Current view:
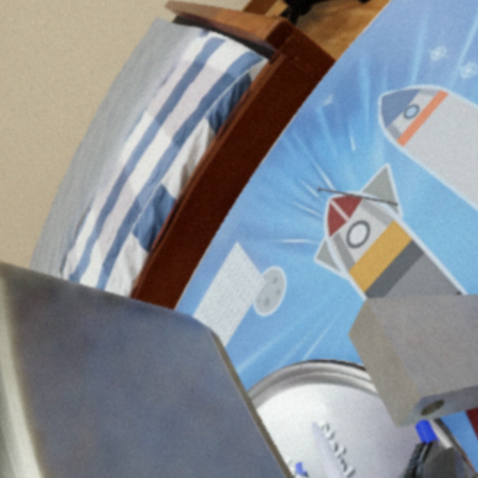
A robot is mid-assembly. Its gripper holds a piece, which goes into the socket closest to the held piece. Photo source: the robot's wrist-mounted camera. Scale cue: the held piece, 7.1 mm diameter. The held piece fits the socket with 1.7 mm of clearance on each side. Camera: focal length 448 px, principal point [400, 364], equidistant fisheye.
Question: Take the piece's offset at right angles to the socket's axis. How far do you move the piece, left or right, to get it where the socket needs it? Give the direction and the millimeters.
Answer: 7 mm right
